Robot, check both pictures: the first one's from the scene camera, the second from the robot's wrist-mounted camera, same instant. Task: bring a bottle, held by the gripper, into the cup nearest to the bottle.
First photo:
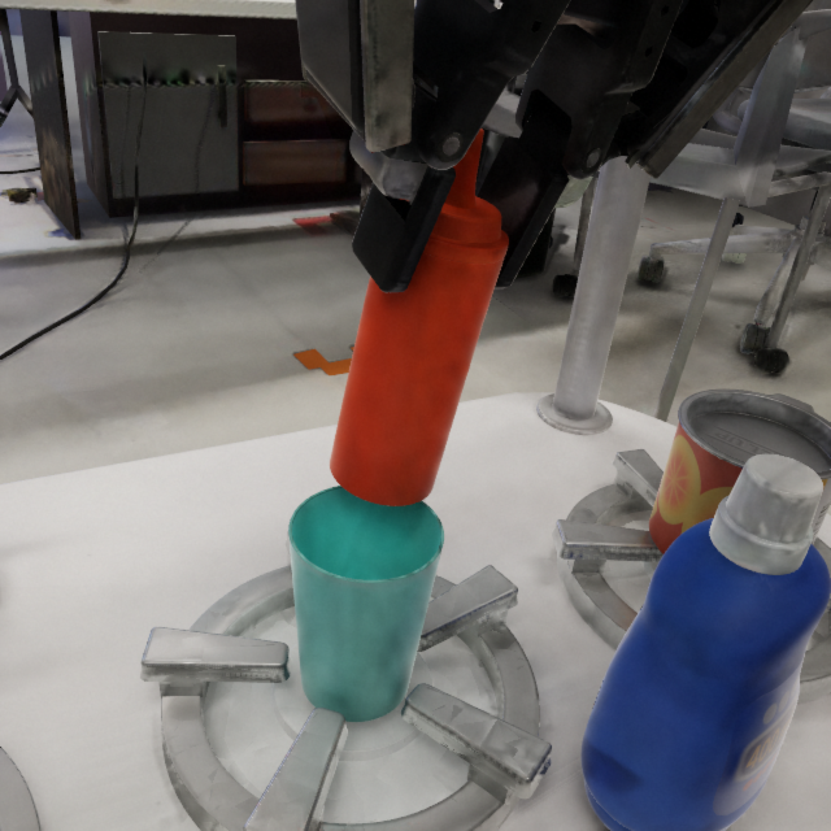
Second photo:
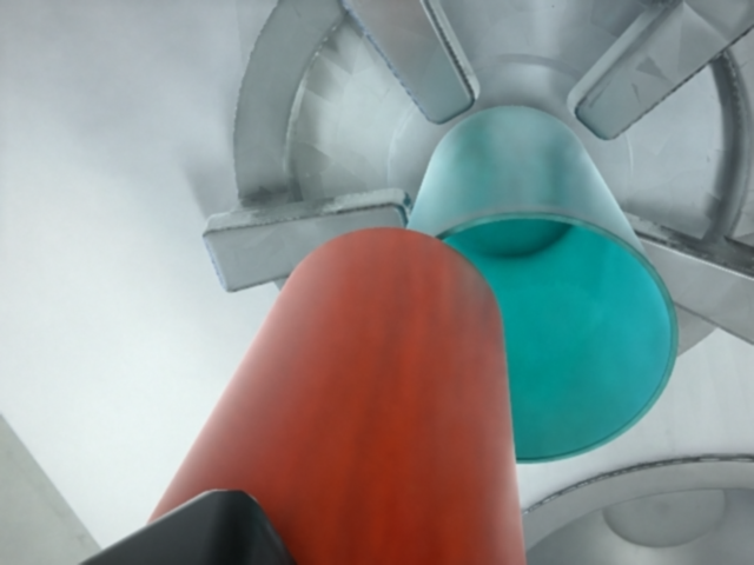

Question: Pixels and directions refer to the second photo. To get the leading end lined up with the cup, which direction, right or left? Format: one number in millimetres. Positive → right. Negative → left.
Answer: 20.5

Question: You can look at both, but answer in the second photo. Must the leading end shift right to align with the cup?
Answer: Yes

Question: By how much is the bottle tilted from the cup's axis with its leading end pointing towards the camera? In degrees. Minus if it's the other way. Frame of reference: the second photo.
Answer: -8

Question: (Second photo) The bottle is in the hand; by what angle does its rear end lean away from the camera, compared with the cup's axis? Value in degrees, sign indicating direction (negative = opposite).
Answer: -8

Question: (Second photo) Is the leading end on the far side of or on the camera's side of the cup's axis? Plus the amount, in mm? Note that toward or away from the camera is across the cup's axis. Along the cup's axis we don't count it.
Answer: Camera's side, 5.6 mm

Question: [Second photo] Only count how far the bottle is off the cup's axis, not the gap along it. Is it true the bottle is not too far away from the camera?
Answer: Yes

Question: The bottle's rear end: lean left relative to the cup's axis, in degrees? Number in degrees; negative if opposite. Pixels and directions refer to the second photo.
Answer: -1

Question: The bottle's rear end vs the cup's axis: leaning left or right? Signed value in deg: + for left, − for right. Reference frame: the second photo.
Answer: -1
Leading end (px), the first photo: (381, 472)
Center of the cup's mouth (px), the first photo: (367, 528)
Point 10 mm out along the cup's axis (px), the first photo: (369, 502)
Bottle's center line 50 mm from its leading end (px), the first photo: (418, 337)
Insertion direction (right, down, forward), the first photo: [-0.09, 0.85, 0.51]
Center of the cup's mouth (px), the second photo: (520, 349)
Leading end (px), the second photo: (387, 336)
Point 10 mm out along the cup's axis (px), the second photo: (523, 388)
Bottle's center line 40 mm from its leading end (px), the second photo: (354, 502)
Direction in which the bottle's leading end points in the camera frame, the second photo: [0.10, -0.37, 0.92]
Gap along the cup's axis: 6.5 mm
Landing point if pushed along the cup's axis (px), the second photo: (391, 313)
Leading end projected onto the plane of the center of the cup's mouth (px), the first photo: (380, 489)

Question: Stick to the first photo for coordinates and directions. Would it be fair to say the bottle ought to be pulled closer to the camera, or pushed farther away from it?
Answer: pulled

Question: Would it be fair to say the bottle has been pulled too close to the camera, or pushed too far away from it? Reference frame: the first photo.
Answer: pushed
